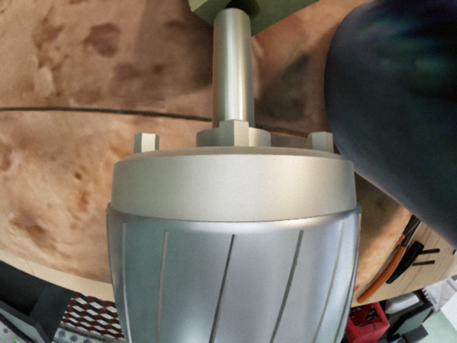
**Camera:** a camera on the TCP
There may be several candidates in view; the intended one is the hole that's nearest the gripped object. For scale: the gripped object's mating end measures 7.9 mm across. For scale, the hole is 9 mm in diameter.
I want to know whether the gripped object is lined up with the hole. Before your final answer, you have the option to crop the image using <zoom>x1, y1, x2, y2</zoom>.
<zoom>150, 0, 330, 180</zoom>
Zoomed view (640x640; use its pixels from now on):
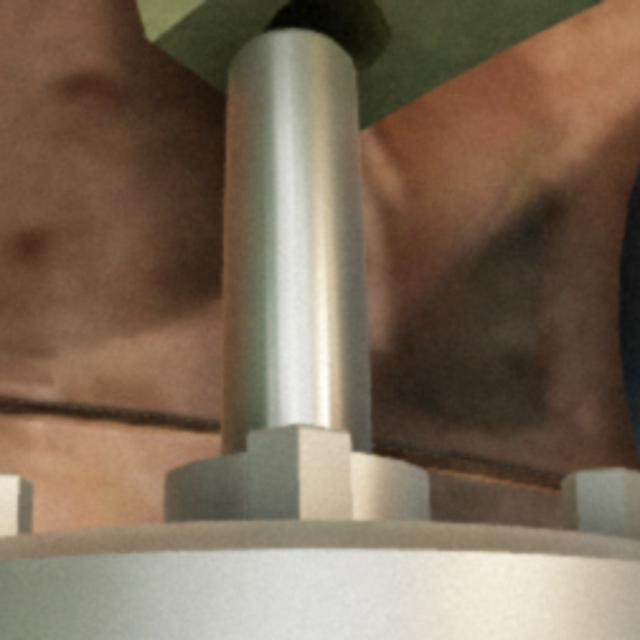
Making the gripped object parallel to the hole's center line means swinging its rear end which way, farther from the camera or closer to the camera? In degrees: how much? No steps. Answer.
closer, 4 degrees
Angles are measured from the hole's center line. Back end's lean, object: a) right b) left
b
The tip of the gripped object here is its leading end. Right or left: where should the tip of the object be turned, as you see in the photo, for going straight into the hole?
left
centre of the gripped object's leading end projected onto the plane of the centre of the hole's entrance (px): x=281, y=39
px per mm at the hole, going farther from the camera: 10.5
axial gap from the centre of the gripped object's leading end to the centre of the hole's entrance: 2.6 mm
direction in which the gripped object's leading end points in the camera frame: [0.00, -1.00, 0.04]
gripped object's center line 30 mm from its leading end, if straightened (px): x=454, y=479
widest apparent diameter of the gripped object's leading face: 126 px
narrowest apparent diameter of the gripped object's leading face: 77 px
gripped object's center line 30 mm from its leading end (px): x=296, y=518
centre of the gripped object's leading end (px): x=291, y=62
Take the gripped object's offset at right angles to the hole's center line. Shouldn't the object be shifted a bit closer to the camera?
No
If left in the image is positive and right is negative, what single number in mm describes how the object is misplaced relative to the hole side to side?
+2.8 mm
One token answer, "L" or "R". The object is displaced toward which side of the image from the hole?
L
